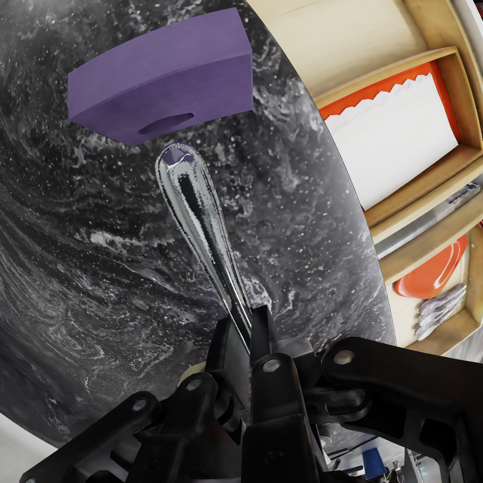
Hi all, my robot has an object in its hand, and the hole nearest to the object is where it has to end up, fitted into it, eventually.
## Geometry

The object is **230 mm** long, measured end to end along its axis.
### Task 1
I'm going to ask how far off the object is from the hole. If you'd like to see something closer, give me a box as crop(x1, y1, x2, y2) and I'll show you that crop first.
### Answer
crop(100, 70, 360, 330)
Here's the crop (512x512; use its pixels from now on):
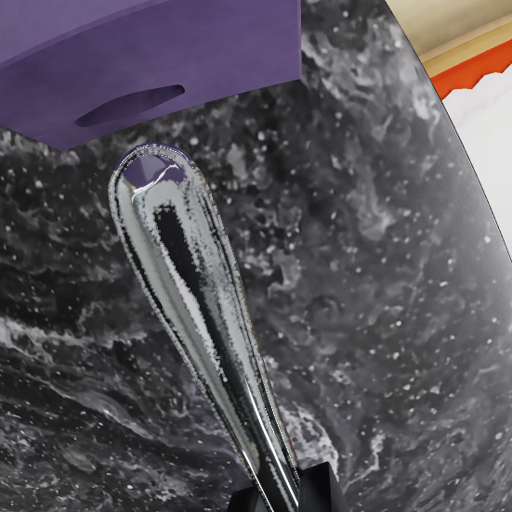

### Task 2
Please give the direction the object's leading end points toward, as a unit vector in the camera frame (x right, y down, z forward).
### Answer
[-0.38, -0.91, -0.16]

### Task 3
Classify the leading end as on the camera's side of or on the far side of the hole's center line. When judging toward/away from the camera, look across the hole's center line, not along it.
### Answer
far side

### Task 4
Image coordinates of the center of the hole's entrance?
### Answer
(128, 106)

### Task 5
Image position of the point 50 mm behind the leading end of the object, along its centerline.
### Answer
(233, 377)

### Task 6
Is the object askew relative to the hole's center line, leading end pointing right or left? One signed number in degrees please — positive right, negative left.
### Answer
-9

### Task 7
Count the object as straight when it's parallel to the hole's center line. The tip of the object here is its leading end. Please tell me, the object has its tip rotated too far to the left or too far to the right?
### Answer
Too far to the left.

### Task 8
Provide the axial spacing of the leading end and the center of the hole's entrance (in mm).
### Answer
7 mm

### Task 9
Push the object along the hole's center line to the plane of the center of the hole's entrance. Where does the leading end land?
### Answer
(131, 116)

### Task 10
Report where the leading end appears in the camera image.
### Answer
(137, 146)
